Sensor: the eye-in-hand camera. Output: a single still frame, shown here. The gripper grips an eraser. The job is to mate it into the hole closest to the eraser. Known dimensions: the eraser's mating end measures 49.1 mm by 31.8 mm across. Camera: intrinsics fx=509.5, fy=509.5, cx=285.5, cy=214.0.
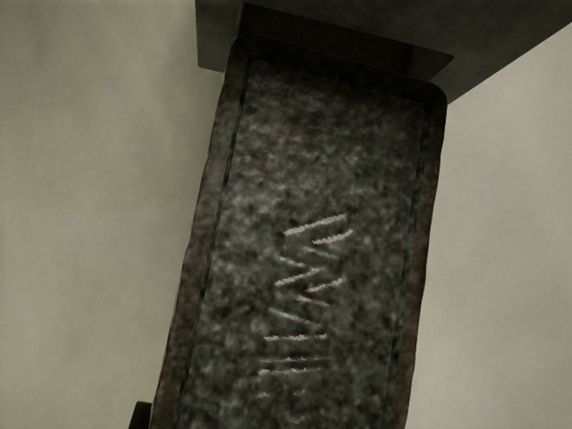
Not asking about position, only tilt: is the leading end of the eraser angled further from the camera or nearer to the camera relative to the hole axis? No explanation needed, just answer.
further
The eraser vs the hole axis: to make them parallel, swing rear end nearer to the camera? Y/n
no
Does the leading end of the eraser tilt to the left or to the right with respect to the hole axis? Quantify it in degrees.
0°
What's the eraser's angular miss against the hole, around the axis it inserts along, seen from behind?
3 degrees clockwise
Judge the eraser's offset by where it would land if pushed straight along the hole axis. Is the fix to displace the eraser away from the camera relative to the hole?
Yes
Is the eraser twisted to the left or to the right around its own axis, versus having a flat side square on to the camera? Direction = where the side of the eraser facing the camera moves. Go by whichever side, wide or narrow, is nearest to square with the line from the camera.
right
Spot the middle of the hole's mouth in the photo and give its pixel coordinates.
(333, 59)
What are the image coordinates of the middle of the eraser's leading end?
(326, 84)
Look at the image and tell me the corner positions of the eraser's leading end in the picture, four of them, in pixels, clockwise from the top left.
(241, 26), (446, 82), (388, 126), (227, 85)
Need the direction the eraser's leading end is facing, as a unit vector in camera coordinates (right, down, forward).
[0.17, -0.97, 0.17]
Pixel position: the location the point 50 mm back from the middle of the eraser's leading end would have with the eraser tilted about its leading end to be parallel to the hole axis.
(289, 291)
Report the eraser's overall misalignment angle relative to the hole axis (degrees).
3°
